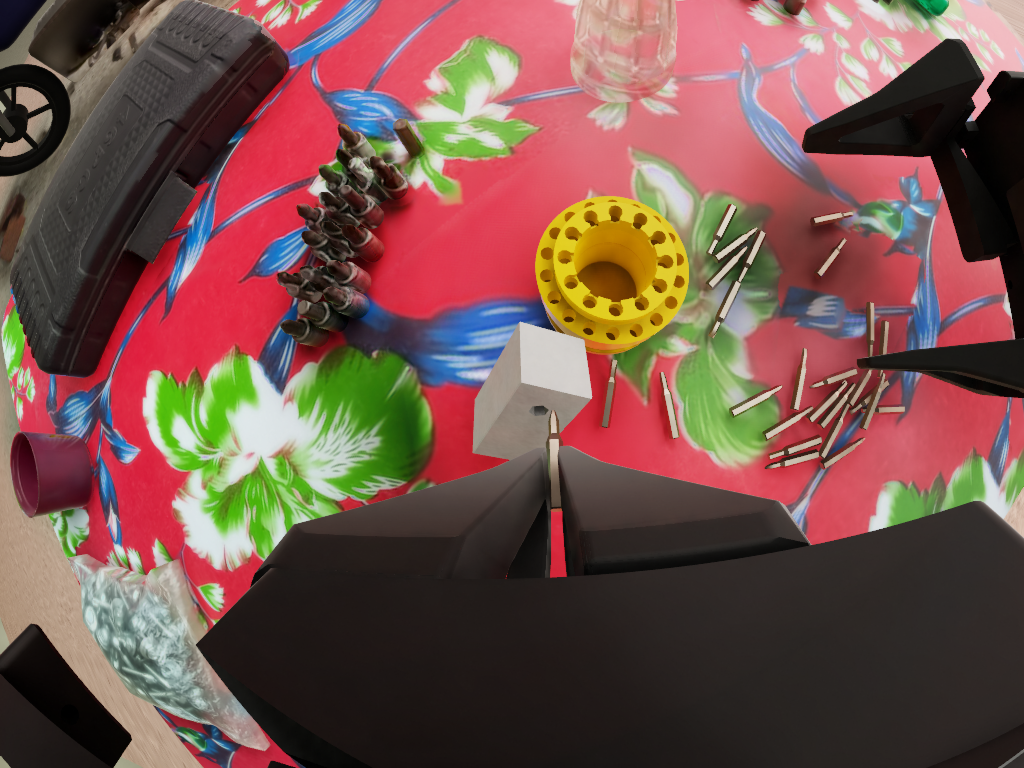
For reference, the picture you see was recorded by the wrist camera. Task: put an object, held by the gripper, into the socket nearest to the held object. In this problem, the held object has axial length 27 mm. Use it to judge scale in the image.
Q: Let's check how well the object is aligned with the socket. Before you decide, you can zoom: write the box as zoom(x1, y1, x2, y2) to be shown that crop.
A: zoom(420, 330, 640, 550)
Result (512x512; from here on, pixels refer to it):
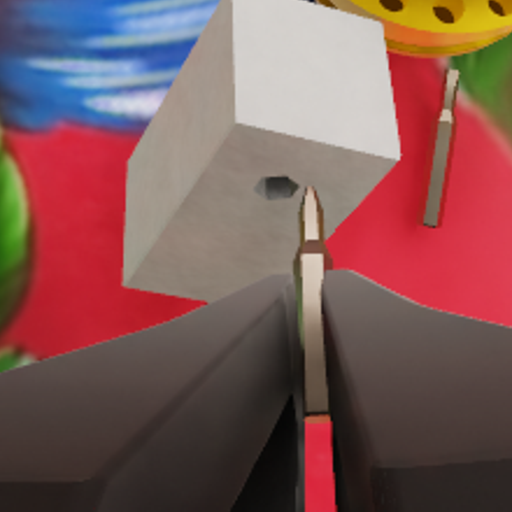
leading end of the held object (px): (310,187)
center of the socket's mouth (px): (276,188)
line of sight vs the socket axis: 56 degrees
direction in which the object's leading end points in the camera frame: [0.00, -0.87, 0.49]
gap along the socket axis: 4.7 mm
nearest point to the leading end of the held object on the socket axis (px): (277,221)
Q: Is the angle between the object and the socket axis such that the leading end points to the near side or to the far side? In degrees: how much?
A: near side, 7 degrees
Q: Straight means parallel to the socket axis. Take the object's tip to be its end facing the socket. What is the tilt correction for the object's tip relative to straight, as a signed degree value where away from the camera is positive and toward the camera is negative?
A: +7°
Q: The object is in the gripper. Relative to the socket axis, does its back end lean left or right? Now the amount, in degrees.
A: left, 1 degree
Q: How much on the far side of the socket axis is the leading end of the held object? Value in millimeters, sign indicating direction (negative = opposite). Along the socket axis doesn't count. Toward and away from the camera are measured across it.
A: -6.8
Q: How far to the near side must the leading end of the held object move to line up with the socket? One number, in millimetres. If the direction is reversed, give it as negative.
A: -6.8
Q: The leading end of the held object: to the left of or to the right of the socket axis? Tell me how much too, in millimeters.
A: right, 4.0 mm
